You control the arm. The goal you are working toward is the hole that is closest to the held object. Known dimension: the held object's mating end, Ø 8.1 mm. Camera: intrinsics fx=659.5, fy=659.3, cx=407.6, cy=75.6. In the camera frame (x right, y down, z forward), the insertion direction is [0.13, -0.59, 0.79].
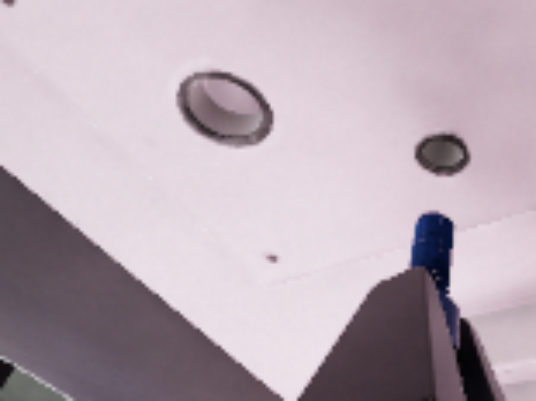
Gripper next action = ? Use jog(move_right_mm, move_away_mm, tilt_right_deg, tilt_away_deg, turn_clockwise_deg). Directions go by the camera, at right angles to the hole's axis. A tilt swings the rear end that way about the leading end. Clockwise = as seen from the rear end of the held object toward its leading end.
jog(-0.4, -3.7, 0, 1, 0)

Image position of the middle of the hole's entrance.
(442, 154)

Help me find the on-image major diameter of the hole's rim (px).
40

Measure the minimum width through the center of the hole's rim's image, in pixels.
29

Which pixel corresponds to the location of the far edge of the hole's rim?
(440, 169)

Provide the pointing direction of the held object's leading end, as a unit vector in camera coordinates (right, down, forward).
[0.12, -0.58, 0.81]

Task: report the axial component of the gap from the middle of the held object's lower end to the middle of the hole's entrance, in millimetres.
16.8

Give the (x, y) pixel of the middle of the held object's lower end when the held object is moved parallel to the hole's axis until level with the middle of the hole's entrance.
(442, 166)

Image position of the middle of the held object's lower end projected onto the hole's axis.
(434, 211)

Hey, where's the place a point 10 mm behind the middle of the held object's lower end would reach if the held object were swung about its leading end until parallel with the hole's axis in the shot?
(430, 264)
